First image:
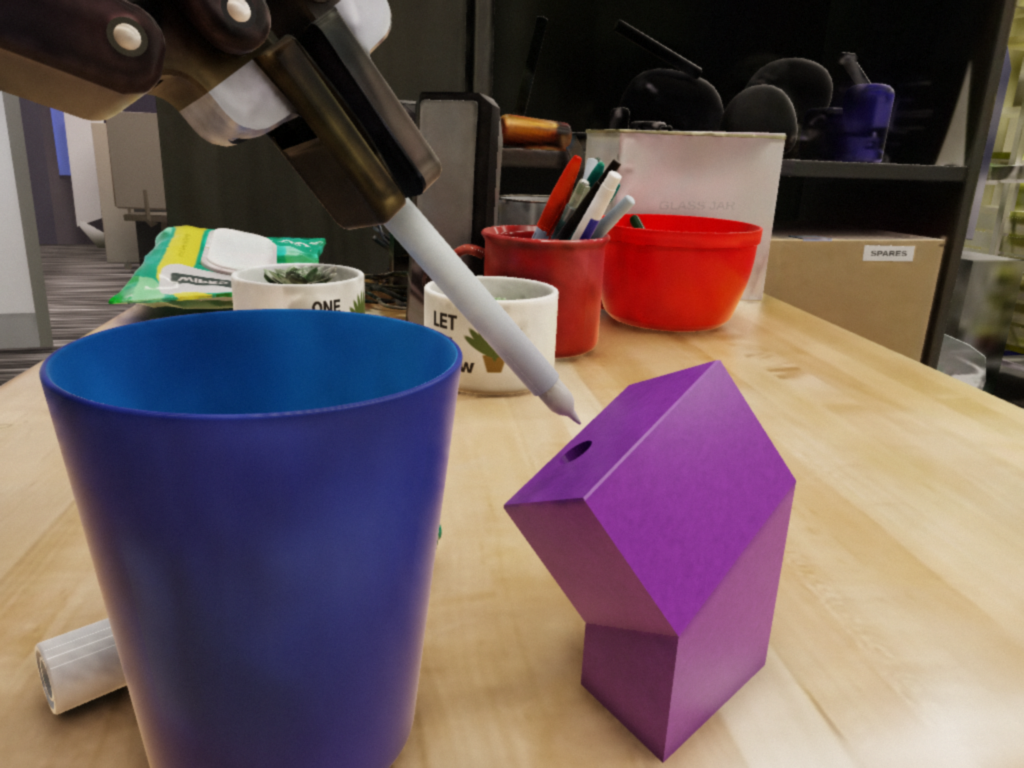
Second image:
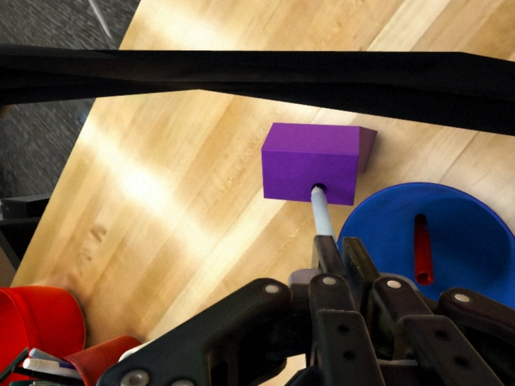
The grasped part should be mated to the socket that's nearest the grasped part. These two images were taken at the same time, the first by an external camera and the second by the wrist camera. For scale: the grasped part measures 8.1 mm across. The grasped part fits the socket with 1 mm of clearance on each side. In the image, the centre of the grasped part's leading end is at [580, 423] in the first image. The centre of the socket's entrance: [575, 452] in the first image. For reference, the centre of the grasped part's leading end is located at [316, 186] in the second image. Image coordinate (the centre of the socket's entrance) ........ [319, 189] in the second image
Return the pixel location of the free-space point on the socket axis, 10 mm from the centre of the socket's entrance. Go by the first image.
[554, 421]
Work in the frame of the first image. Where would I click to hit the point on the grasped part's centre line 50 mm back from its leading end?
[449, 273]
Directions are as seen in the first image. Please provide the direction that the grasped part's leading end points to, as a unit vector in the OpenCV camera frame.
[0.63, 0.71, 0.33]
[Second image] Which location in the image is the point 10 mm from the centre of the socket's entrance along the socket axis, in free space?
[317, 199]
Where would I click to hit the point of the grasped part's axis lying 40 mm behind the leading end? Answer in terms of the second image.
[323, 223]
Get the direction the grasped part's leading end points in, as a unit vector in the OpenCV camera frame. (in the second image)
[0.03, -0.48, 0.88]
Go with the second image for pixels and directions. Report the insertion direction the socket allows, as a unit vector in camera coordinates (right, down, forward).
[0.22, -0.55, 0.80]
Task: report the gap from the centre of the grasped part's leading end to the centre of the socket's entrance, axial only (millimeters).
6.9 mm
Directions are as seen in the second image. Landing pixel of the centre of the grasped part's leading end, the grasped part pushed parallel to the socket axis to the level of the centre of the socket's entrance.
[317, 180]
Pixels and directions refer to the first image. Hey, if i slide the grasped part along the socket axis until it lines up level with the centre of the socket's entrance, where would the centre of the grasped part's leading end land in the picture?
[594, 445]
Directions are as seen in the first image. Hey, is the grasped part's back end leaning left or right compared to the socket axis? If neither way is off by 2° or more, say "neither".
Left
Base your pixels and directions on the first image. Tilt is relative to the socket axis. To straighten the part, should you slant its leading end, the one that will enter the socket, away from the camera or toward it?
toward
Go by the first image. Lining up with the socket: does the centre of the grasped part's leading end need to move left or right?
Left
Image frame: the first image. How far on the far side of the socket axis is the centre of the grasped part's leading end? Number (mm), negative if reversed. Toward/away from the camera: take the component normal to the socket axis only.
-4.9
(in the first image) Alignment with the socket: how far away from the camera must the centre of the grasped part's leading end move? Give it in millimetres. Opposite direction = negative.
4.9
